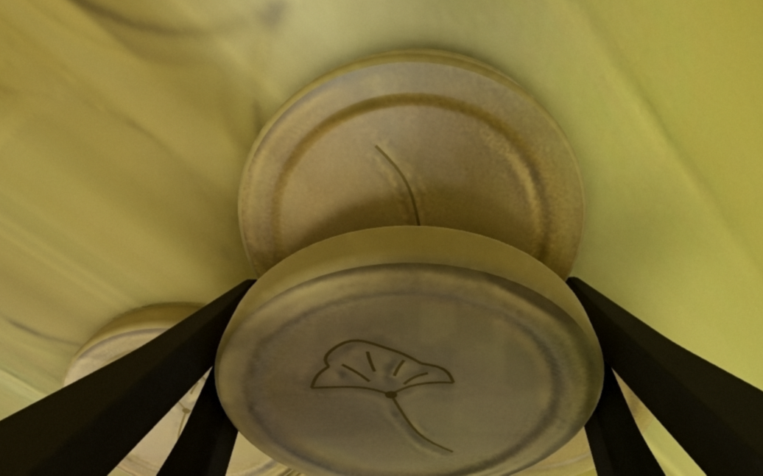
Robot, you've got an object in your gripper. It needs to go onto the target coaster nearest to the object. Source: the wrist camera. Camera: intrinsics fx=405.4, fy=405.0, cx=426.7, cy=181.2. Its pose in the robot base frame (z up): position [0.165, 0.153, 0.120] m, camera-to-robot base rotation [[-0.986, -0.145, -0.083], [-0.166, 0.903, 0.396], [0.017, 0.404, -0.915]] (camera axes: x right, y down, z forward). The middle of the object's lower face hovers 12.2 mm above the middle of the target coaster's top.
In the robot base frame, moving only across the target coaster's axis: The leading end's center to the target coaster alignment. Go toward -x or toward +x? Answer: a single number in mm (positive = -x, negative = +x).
-4
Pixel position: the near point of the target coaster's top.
x=417, y=54
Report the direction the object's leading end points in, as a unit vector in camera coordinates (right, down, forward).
[-0.01, -0.50, 0.86]
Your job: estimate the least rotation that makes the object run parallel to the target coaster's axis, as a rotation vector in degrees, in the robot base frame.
[6, 1, 0]
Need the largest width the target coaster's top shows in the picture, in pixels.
352
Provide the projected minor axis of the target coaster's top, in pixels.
306
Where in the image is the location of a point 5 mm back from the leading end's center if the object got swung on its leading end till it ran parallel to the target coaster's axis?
x=411, y=383
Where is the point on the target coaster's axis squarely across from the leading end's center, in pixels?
x=413, y=268
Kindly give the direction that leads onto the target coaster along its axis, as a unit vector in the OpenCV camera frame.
[-0.02, -0.40, 0.91]
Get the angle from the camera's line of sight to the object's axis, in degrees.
54.5
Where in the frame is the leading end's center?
x=412, y=364
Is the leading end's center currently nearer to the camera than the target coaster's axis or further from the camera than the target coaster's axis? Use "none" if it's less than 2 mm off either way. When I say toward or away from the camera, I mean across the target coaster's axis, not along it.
further
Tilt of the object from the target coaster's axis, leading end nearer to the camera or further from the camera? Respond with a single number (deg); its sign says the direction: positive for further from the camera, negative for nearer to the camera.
-6.4
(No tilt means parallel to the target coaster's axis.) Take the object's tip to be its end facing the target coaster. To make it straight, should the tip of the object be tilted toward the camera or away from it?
The tip should be tilted 6.4° away from the camera.
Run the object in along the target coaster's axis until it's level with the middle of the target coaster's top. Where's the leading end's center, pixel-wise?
x=412, y=325
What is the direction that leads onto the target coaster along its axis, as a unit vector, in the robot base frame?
[0.00, 0.00, -1.00]
